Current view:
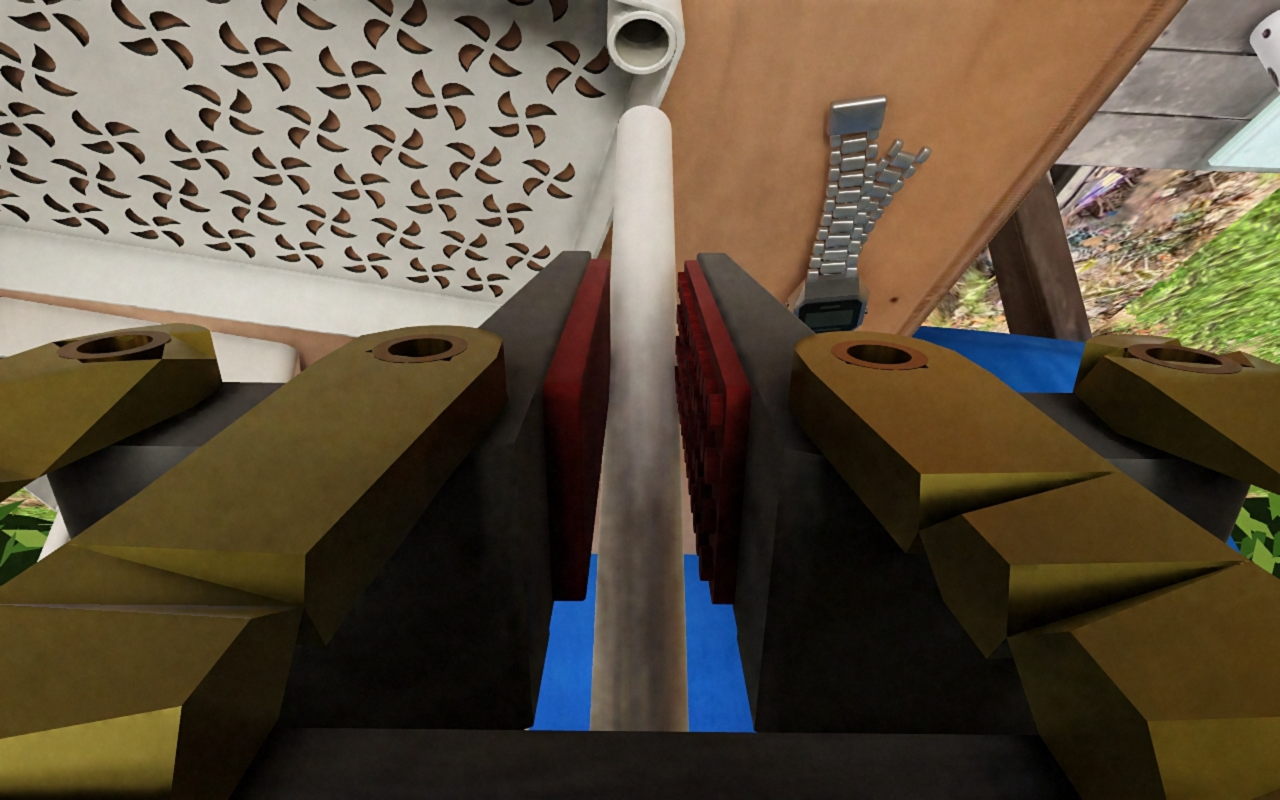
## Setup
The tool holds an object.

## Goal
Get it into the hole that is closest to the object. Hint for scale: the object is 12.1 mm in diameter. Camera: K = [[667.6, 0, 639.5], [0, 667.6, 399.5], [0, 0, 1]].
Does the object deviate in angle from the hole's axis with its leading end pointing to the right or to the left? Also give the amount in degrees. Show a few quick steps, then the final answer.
Leading end at [644, 129]
50 mm back along its center line: [642, 293]
If it were straight, that would be at [647, 318]
The difference has a component of 4.4 px to the left
At about 5.31 px/mm, that's 4.4 / 5.31 = 0.8 mm
Its back end leans asin(0.8 / 50) = 1° that way, so its leading end points to the right
=> Right, 1 deg
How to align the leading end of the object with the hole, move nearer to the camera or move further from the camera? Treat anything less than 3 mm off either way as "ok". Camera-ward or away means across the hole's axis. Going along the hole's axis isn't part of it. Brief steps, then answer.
Leading end at [644, 129], hole at [642, 45]
Gap along the axis ≈ 20.4 mm
Pushed straight in, it lands at [643, 67]
Its miss has a component of 21.9 px further from the camera
Scale that way ≈ 3.81 px/mm
Offset = 21.9 / 3.81 = 5.7 mm
=> Nearer
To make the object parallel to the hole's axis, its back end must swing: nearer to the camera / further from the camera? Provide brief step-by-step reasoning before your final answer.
If it were straight, the object would be seen about 43° from end-on
It's seen about 34° from end-on
Its back end leans 43 - 34 = 9° nearer to the camera, so its leading end points further from the camera
=> Further
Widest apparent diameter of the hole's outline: 54 px
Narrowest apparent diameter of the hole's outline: 48 px
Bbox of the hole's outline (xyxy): [615, 20, 668, 68]
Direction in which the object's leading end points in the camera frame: [0.01, -0.83, 0.56]
